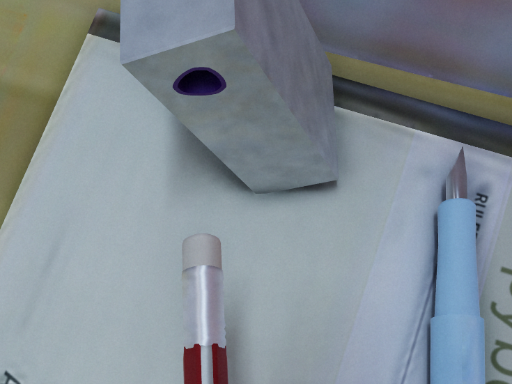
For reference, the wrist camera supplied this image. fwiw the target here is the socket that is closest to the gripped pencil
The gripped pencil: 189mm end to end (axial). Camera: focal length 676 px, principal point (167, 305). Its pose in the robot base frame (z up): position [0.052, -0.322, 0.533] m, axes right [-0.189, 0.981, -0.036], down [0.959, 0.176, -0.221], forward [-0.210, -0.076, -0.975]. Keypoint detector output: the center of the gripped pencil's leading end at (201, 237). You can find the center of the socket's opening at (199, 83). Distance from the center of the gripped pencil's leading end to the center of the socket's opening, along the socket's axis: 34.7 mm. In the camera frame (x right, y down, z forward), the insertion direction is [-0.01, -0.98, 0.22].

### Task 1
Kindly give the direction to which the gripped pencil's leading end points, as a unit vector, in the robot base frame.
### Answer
[-0.98, -0.21, 0.02]

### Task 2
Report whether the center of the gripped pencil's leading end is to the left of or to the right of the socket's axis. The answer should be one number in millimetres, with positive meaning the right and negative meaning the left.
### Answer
-0.2

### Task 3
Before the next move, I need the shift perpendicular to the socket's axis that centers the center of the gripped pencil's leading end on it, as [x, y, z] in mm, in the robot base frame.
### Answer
[-0.1, 0.4, -8.9]

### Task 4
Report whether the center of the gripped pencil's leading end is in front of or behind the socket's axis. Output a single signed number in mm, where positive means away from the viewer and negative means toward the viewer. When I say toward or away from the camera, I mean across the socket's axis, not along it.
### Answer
-8.9
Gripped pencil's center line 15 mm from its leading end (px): (204, 323)
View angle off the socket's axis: 59°
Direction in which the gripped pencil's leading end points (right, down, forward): [-0.02, -0.98, 0.20]
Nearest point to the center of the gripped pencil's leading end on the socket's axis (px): (202, 253)
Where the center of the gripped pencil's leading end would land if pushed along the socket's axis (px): (198, 56)
